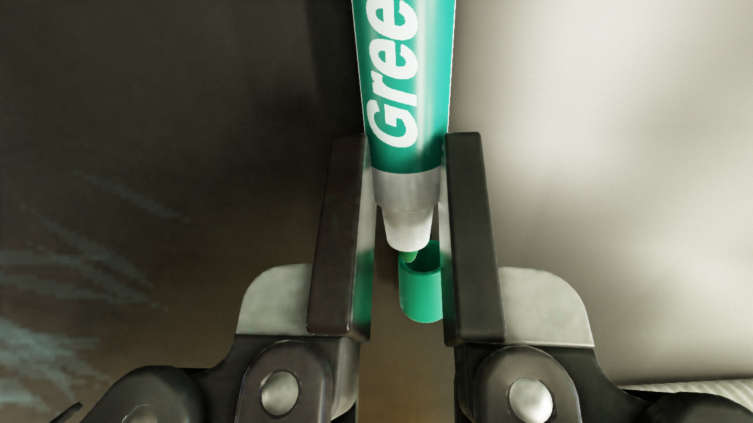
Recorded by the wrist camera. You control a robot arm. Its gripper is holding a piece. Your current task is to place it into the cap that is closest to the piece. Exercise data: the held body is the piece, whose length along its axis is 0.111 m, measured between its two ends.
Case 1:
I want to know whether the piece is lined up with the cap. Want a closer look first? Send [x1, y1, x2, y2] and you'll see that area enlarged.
[300, 100, 560, 360]
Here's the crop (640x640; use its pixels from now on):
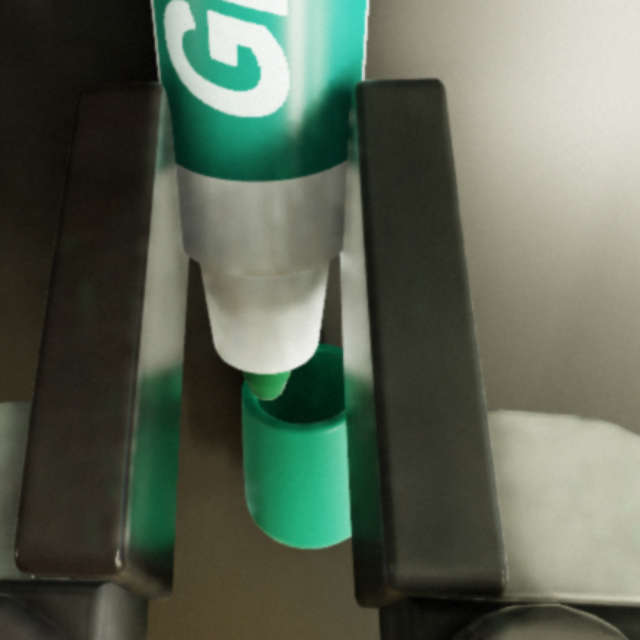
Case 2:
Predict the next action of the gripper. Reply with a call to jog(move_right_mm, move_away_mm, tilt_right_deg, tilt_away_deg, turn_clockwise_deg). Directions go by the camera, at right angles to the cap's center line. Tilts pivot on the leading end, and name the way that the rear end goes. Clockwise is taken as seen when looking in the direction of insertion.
jog(4.6, 8.4, -6, -4, 0)
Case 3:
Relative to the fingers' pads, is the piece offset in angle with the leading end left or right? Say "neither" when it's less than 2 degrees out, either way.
neither
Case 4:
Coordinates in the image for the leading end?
(266, 391)
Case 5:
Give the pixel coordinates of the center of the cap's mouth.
(305, 384)
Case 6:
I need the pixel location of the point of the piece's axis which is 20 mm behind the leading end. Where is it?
(263, 238)
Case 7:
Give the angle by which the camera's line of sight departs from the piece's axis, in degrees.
48
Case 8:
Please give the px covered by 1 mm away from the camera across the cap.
5.8
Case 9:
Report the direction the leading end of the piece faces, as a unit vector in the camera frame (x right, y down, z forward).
[0.07, 0.84, 0.55]
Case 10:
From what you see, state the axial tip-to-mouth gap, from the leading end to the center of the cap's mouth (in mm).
8.4
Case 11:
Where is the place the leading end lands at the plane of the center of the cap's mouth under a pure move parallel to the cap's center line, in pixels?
(275, 440)
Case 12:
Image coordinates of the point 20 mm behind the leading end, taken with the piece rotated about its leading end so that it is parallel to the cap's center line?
(242, 248)
